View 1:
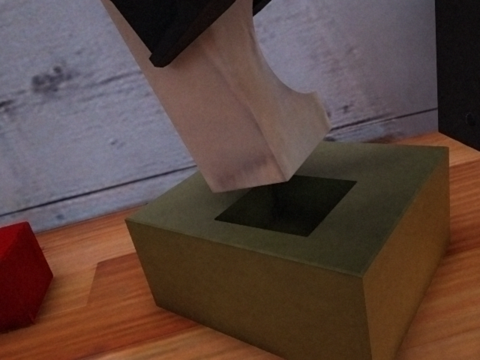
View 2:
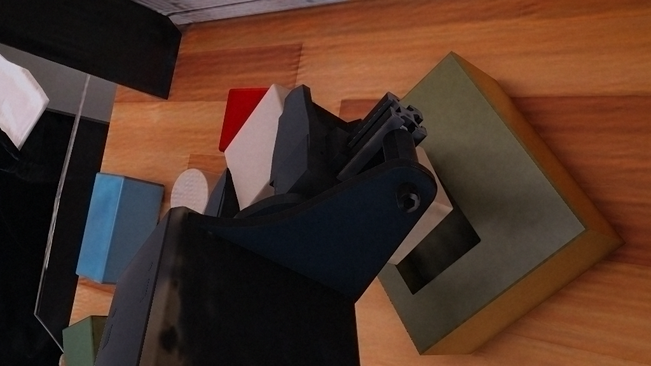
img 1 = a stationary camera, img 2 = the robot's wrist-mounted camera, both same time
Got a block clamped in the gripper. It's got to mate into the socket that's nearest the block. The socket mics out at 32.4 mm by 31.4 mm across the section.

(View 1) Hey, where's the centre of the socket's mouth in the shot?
(286, 200)

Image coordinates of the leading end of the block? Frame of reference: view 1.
(273, 161)

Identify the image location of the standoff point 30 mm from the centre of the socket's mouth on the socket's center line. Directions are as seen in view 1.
(267, 103)

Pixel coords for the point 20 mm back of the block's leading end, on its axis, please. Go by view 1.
(242, 103)

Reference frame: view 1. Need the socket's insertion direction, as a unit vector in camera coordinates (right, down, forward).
[0.21, 0.89, 0.40]

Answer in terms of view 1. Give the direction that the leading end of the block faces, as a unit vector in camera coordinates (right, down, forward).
[0.47, 0.82, 0.33]

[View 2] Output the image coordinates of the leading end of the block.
(410, 206)

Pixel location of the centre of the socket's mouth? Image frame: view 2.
(423, 232)

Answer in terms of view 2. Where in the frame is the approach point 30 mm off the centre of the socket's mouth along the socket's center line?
(374, 221)

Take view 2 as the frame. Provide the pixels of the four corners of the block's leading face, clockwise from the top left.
(423, 147), (455, 208), (396, 266), (371, 204)

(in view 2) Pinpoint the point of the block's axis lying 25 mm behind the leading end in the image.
(353, 187)

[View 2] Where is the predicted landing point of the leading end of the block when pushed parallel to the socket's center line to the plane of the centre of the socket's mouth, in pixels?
(425, 211)

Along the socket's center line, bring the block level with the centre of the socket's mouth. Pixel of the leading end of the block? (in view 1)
(278, 190)

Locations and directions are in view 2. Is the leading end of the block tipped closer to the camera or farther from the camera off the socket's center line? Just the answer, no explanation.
closer

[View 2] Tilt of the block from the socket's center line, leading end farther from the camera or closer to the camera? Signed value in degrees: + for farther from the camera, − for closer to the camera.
-16

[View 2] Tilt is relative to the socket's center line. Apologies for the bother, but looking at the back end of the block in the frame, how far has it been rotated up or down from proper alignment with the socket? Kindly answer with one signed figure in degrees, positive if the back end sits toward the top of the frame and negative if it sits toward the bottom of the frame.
+3°

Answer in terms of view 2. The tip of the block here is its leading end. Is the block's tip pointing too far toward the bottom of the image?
Yes

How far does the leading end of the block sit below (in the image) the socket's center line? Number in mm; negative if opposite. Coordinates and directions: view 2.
-7.6

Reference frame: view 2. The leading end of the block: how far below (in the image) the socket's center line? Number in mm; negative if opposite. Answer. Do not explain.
-7.6

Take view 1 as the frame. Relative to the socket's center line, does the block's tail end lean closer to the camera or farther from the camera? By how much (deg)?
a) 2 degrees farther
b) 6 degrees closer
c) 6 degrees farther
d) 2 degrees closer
a

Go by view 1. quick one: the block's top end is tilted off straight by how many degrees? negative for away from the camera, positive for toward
-2°

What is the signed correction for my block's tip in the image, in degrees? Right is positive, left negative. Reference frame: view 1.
-16°

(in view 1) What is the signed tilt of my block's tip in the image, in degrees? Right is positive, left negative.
16°
